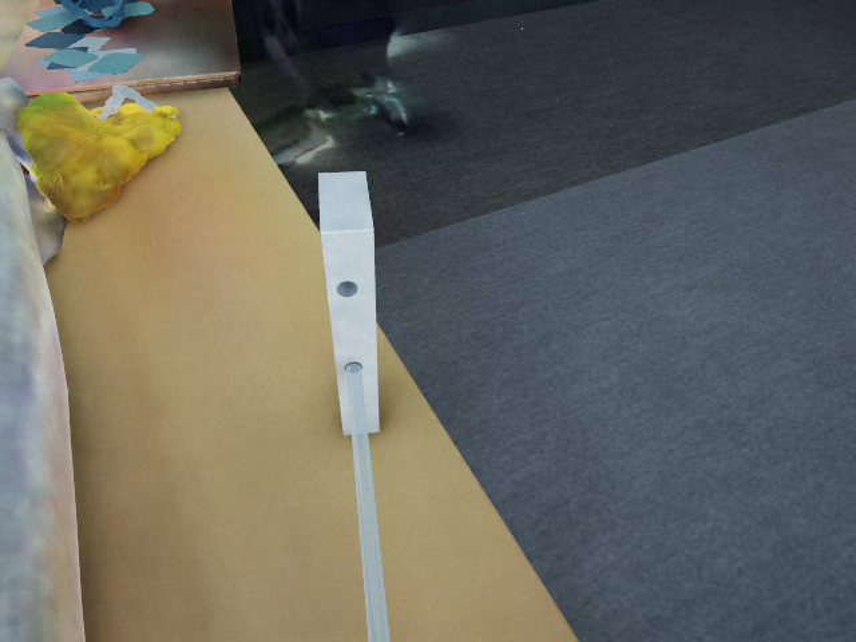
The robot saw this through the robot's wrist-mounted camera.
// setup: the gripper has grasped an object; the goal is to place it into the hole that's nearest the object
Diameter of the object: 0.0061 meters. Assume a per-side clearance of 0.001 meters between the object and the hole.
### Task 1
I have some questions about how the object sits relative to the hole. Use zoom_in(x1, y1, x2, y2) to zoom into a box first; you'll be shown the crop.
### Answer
zoom_in(300, 310, 440, 450)
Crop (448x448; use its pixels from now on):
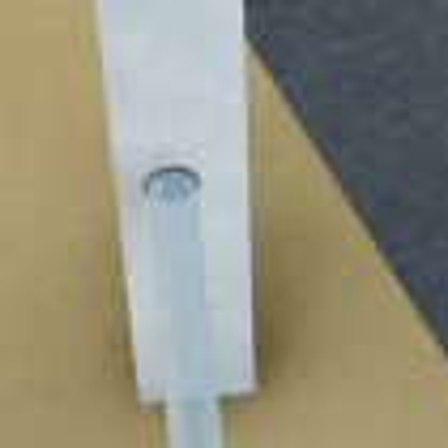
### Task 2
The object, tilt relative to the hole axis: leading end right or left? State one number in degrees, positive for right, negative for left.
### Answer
-1
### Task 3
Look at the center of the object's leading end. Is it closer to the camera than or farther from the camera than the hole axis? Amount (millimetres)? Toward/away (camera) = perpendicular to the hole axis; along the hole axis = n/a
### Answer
3.6 mm closer
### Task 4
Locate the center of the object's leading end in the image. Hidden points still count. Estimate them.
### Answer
[172, 188]
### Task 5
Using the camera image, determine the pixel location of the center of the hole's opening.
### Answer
[171, 185]
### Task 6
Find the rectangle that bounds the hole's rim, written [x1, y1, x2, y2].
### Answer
[140, 165, 201, 204]
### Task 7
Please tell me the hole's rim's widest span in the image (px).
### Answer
61
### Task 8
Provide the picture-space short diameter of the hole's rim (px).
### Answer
38
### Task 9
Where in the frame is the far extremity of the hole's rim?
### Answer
[172, 204]
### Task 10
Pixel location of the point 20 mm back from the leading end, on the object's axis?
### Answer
[183, 312]
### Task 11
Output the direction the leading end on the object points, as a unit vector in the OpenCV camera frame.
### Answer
[-0.16, -0.70, 0.69]
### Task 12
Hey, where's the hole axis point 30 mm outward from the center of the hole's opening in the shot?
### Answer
[186, 375]
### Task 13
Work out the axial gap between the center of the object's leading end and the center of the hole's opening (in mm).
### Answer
3.6
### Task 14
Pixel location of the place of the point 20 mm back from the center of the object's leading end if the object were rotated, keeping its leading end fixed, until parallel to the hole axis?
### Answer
[182, 314]
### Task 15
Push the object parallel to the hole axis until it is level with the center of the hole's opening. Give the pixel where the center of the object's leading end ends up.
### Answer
[170, 167]
